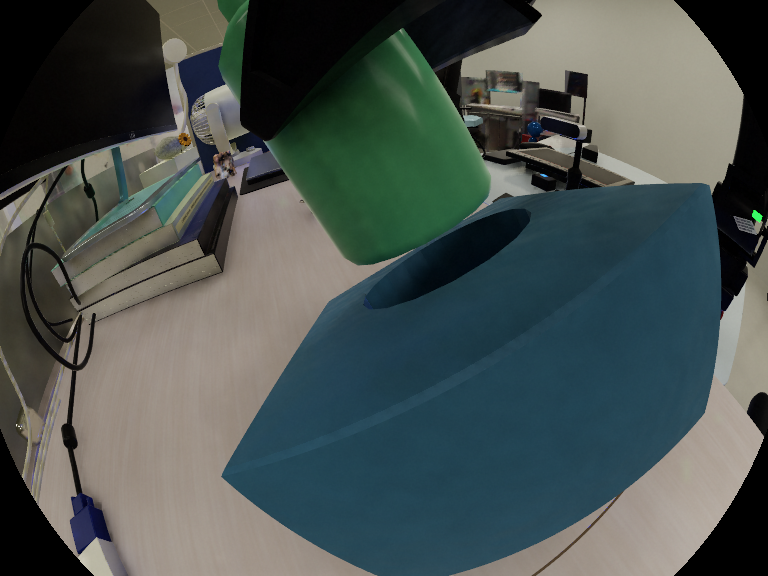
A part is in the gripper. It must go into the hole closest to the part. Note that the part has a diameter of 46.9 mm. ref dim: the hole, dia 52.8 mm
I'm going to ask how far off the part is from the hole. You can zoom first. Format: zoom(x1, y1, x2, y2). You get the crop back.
zoom(230, 0, 600, 370)
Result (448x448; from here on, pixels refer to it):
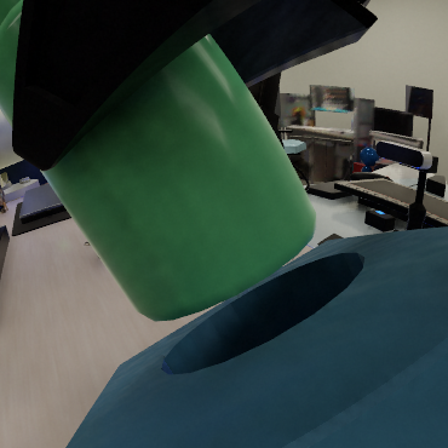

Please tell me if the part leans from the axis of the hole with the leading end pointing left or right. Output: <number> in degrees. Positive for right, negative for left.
-1

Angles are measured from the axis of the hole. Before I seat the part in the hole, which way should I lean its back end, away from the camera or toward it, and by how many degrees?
Away from the camera, by 11 degrees.

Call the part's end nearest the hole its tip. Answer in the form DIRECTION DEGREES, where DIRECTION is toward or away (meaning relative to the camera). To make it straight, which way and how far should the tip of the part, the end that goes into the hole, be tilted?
toward 11

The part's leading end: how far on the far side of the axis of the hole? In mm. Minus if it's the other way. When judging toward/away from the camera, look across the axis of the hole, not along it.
2.8

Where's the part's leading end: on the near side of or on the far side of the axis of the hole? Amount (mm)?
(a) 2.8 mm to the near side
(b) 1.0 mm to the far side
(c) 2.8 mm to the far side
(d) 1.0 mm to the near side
c
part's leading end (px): (227, 263)
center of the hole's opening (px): (259, 306)
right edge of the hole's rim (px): (354, 252)
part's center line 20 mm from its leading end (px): (183, 189)
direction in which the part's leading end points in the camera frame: [0.51, 0.77, 0.39]
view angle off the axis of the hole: 78°
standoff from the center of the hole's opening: 12.1 mm
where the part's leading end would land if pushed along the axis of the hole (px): (252, 307)
